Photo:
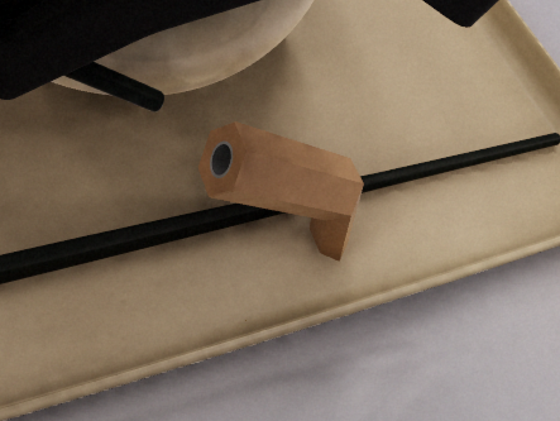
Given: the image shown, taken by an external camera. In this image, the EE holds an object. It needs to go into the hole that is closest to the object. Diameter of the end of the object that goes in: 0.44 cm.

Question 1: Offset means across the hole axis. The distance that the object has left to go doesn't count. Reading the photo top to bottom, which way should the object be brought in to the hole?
Toward the bottom

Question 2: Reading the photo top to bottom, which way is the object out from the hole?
Toward the top

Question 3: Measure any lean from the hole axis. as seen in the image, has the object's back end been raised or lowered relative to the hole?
it's been raised.

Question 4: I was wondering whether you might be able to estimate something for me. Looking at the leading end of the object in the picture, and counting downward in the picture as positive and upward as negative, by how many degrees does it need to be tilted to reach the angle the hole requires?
-6.0°

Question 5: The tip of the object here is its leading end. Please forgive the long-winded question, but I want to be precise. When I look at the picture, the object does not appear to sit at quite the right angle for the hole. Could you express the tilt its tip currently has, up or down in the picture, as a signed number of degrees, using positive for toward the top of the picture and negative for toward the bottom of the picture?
-6.0°

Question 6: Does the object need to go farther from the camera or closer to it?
Closer to the camera, by 2.9 mm.

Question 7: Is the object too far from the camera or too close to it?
Too far from the camera, by 2.9 mm.

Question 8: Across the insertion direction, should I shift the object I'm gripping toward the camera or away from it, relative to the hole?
I should shift it toward the camera.

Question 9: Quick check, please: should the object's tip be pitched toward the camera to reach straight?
No

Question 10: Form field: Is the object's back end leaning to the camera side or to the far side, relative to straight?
The back end leans 10.0° to the far side.
